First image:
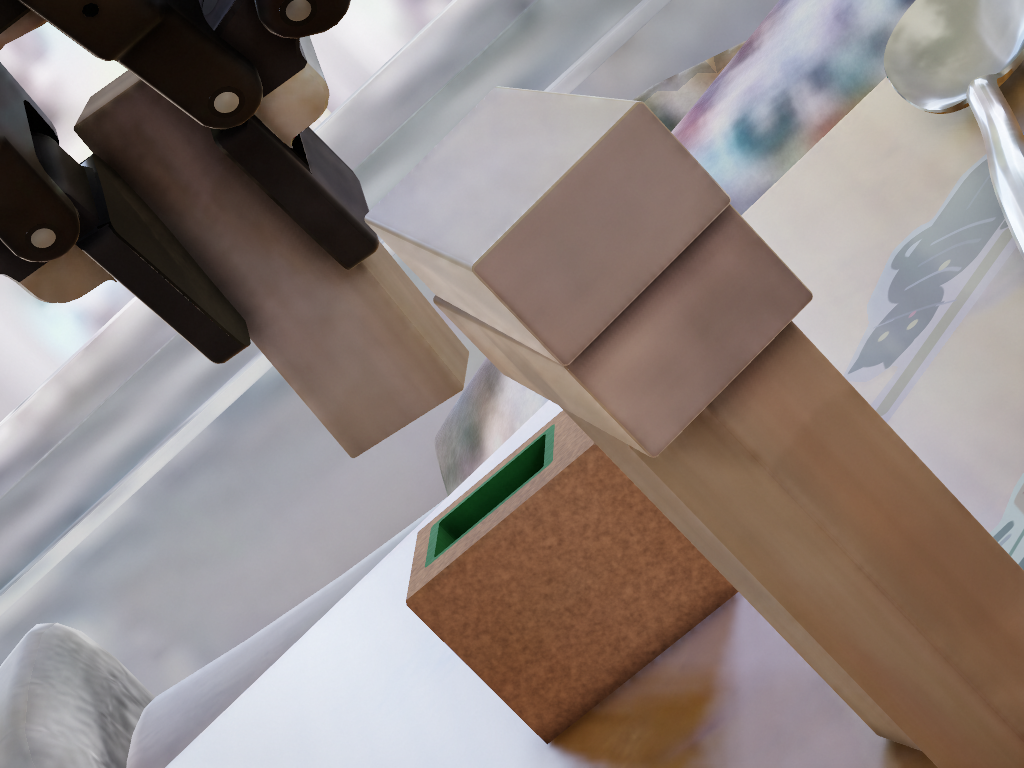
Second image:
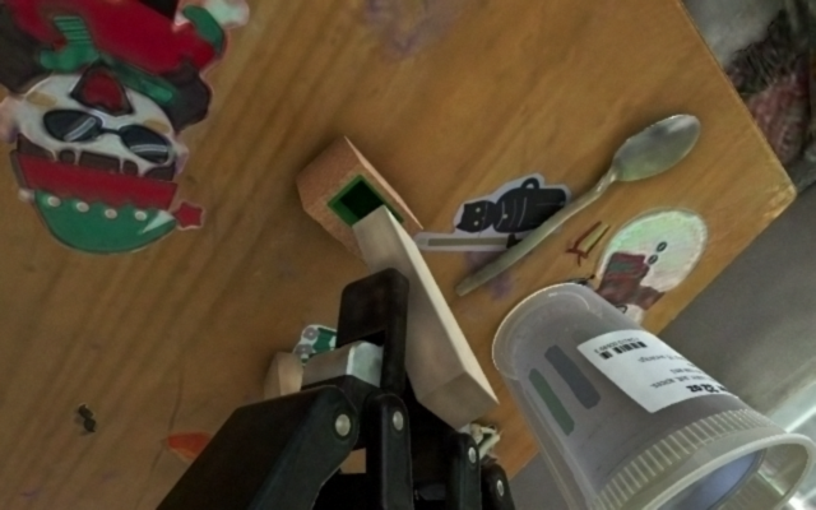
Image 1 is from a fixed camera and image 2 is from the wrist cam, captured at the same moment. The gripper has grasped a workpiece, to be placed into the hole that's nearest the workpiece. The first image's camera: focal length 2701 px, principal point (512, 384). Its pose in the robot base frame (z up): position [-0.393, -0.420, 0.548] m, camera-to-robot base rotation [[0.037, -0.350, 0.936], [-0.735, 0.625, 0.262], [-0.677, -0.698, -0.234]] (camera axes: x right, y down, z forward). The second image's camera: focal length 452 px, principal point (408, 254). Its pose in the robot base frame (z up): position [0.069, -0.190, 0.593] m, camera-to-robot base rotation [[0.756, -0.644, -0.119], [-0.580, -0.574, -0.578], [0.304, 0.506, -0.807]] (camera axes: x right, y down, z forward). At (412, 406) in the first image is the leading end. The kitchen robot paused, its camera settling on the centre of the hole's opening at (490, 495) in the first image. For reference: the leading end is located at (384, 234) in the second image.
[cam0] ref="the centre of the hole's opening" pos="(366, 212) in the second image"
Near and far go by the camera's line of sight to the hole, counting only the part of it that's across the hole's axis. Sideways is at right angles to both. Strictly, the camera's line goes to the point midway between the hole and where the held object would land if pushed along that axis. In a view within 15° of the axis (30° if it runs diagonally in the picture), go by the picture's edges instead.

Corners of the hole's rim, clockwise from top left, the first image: (439, 522), (545, 432), (543, 466), (433, 558)
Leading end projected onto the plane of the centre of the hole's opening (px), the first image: (493, 489)
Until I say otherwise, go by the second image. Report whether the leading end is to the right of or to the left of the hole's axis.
Right
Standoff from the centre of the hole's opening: 21.0 mm
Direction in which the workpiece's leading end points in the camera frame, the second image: [-0.30, -0.62, 0.73]
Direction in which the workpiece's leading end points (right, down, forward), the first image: [0.59, 0.73, 0.34]
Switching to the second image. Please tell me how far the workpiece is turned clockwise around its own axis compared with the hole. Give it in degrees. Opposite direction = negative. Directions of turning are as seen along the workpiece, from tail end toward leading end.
5
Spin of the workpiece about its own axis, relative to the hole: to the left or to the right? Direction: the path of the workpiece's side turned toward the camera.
Right
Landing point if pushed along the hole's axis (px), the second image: (371, 211)
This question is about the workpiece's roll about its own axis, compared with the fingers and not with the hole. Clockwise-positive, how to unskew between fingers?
-6°
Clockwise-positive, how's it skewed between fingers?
+6°
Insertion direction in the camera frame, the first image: [0.68, 0.70, 0.23]
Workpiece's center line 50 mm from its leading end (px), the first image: (233, 189)
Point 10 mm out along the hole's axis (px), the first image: (451, 455)
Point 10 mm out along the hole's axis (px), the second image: (372, 223)
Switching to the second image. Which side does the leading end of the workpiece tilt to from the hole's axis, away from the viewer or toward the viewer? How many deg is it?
Toward, 7°
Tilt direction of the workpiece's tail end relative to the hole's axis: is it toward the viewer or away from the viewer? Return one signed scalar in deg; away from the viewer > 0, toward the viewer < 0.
7
